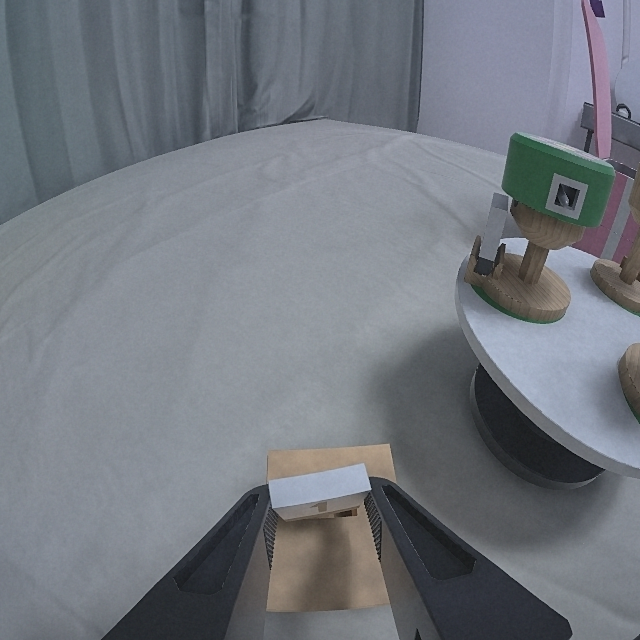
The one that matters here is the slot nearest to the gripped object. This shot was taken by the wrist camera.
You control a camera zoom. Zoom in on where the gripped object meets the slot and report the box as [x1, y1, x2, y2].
[230, 420, 390, 580]
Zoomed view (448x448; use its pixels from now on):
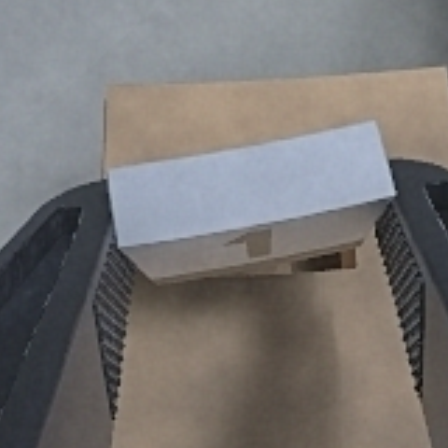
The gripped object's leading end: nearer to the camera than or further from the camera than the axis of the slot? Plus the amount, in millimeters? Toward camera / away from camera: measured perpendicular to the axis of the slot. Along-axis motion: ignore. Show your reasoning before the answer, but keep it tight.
Lower end at (253, 240), slot at (250, 242)
Gap along the axis ≈ 5.8 mm
Pushed straight in, it lands at (253, 252)
Its miss has a component of 10.5 px nearer to the camera
Scale that way ≈ 6.89 px/mm
Offset = 10.5 / 6.89 = 1.5 mm
=> 1.5 mm nearer
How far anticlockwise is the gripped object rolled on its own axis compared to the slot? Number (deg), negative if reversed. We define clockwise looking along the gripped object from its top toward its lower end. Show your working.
Across its lower end, its midline runs from (152, 257) to (352, 219)
Matched to the slot, that would run from (151, 243) to (355, 233)
So it's rolled about 8° anticlockwise
=> 8
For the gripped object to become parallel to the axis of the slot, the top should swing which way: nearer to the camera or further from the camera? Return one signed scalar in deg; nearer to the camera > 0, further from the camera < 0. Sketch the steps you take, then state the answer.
If it were straight, the gripped object would be seen about 18° from end-on
It's seen about 9° from end-on
Its top leans 18 - 9 = 9° nearer to the camera, so its lower end points further from the camera
=> -9
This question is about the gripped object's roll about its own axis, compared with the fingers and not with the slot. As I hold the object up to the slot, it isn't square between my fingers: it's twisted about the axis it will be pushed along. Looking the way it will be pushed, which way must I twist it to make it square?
Clockwise
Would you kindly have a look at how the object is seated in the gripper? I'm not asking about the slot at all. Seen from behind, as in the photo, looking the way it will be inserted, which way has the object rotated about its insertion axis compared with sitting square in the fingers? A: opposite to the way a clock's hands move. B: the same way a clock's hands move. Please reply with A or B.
A
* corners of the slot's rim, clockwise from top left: (146, 213), (350, 203), (357, 268), (146, 278)
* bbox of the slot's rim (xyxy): [146, 203, 357, 278]
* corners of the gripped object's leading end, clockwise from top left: (148, 228), (345, 192), (359, 247), (157, 285)
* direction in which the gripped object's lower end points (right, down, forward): [0.01, 0.65, 0.76]
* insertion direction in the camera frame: [0.01, 0.76, 0.65]
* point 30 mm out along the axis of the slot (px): (246, 159)
